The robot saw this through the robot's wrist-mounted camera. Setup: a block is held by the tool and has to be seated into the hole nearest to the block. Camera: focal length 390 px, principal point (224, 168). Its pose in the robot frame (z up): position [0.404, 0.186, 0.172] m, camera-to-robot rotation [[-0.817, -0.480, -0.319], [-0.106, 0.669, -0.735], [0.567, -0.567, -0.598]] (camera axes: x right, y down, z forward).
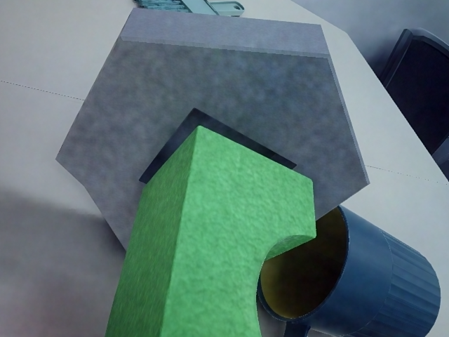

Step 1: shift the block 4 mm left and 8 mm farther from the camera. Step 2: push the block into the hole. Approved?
Not yet. Swing the block's rear end 3.5° right and 8.6° closer to the camera, pivoting on its leading end. Then make that move, and slide it straight in.
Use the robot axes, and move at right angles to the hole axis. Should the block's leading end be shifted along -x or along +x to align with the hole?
-x
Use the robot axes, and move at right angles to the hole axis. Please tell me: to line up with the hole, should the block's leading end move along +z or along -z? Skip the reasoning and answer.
-z
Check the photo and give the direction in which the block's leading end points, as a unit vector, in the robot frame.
[0.12, -0.98, 0.16]
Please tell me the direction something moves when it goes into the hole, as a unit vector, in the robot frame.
[0.09, -1.00, 0.00]
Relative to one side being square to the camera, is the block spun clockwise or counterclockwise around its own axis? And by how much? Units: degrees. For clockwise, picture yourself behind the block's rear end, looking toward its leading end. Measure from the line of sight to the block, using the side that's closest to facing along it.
28.5° clockwise
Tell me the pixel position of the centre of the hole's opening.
(214, 172)
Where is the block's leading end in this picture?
(223, 182)
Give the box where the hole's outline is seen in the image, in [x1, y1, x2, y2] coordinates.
[136, 107, 297, 221]
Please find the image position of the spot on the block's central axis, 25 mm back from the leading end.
(216, 239)
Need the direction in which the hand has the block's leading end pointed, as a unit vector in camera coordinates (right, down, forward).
[0.10, -0.80, 0.59]
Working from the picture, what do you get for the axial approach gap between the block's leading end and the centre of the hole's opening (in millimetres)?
13
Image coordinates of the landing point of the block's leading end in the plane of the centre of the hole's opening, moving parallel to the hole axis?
(224, 160)
